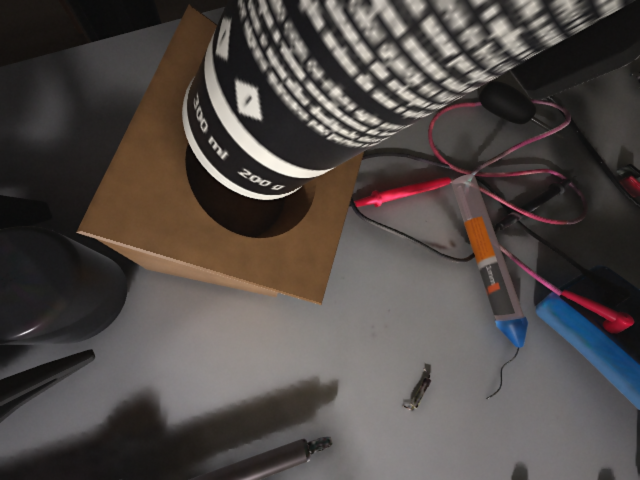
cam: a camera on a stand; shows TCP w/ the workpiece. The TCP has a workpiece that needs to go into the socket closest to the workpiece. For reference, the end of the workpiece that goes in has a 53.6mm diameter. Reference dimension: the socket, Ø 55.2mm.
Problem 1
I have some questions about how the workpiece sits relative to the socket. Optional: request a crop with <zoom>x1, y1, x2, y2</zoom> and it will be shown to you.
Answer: <zoom>150, 0, 480, 330</zoom>
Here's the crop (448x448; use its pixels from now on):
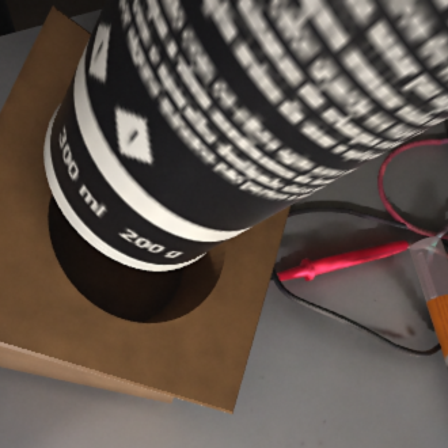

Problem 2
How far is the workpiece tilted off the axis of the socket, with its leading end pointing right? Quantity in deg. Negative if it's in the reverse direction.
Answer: -5

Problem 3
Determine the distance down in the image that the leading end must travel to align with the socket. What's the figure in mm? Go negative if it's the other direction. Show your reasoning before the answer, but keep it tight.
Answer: Leading end at [143, 182], socket at [148, 231]
Gap along the axis ≈ 4.1 mm
Pushed straight in, it lands at [138, 187]
Its miss has a component of 43.0 px up in the image
Scale that way ≈ 3.29 px/mm
Offset = 43.0 / 3.29 = 13.1 mm
=> 13.1

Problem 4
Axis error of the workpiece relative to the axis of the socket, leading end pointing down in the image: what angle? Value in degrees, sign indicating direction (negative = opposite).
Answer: 8

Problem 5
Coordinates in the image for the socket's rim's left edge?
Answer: [48, 215]

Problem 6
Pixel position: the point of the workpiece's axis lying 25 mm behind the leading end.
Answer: [188, 135]

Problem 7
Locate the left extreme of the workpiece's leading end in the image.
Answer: [43, 154]

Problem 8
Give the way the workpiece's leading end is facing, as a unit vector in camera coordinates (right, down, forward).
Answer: [-0.60, 0.16, 0.78]

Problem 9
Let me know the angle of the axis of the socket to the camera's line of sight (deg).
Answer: 26
